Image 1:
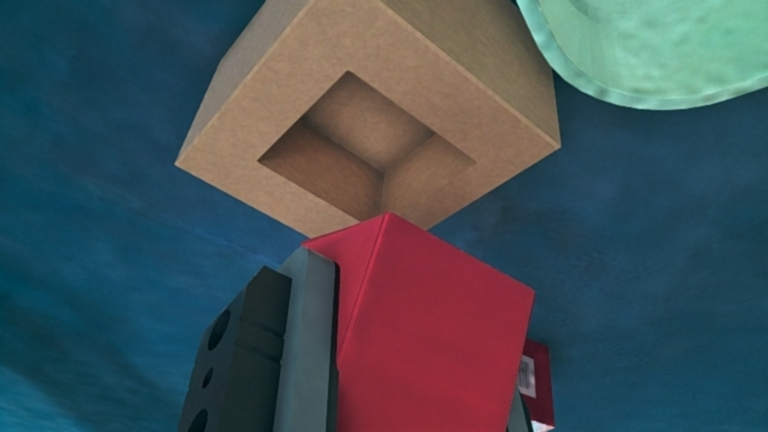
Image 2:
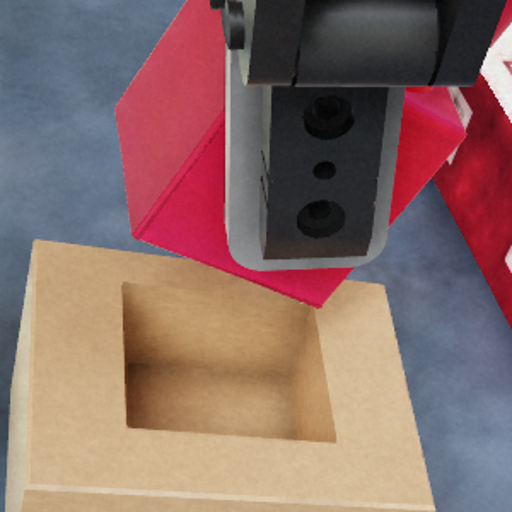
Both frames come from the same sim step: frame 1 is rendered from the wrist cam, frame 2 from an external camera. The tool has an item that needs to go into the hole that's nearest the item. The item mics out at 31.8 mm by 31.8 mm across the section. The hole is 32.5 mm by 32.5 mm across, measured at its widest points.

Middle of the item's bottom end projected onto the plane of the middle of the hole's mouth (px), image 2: (189, 313)
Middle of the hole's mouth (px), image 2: (227, 361)
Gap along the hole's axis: 22.6 mm
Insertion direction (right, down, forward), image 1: [0.10, -0.77, 0.63]
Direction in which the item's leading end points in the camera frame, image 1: [0.29, -0.88, 0.37]
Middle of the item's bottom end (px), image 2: (217, 208)
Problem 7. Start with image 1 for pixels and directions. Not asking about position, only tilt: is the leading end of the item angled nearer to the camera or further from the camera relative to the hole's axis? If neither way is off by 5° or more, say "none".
Nearer
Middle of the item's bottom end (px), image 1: (412, 264)
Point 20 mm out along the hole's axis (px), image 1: (350, 240)
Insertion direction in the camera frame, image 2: [-0.37, 0.68, 0.63]
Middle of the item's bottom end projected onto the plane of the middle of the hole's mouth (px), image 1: (419, 173)
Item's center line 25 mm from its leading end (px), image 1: (371, 401)
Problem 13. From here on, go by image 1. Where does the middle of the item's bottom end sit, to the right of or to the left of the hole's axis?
Right
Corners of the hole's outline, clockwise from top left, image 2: (121, 281), (313, 304), (337, 443), (126, 427)
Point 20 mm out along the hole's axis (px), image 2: (255, 269)
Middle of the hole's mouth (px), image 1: (364, 161)
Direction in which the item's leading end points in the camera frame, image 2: [-0.64, 0.63, 0.44]
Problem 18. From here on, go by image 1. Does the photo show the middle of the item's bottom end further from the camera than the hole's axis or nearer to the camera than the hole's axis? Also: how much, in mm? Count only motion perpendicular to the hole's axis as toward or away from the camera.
Further, 1.4 mm
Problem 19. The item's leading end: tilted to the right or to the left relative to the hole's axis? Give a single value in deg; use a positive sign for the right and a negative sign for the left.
+9.9
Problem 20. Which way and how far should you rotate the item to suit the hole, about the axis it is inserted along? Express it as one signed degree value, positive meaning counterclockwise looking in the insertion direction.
-3.2°
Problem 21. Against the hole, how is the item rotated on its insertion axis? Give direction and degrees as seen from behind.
Anticlockwise 3.2°
